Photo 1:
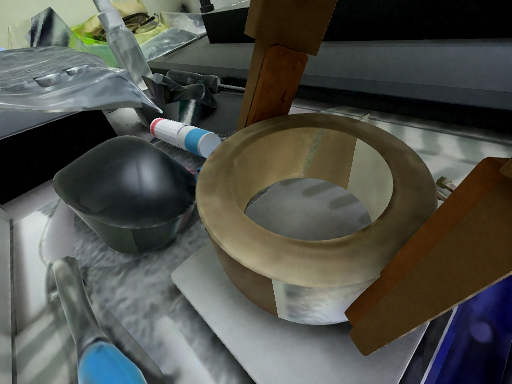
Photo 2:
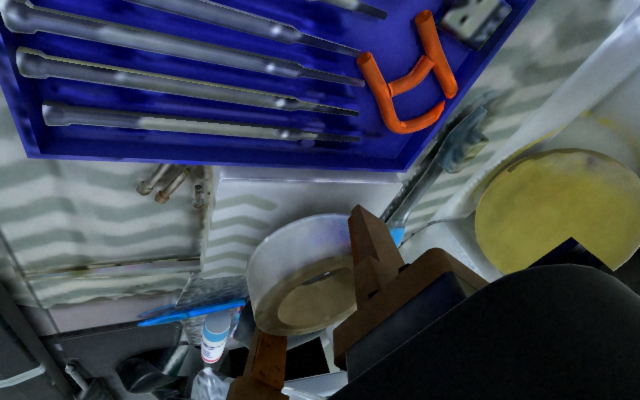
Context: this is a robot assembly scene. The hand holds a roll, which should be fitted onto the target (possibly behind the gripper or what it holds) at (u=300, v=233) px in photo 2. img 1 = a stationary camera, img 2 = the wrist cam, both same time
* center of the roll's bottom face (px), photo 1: (304, 222)
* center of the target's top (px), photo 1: (317, 246)
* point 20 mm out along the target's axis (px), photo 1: (311, 200)
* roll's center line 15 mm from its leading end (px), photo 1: (305, 184)
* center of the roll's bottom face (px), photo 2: (309, 258)
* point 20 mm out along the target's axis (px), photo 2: (313, 274)
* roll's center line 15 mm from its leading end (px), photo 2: (321, 289)
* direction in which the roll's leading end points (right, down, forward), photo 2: [-0.33, -0.66, 0.67]
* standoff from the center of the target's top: 12 mm
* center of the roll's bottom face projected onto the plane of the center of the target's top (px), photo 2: (302, 236)
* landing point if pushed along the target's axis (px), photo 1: (308, 246)
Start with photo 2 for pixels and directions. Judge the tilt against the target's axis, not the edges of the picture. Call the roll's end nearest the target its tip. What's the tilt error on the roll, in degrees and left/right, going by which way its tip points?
3° left
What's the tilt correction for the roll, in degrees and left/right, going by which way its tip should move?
3° right
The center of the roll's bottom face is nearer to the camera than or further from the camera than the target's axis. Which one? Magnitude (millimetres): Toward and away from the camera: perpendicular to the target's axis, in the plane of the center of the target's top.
further, 3 mm
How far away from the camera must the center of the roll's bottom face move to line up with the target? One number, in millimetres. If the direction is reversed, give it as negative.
-3
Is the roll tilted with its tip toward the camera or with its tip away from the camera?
It's tilted 7° with its tip away from the camera.
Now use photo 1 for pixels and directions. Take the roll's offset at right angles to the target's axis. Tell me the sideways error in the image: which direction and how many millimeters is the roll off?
Left, 3 mm
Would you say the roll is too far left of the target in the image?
Yes
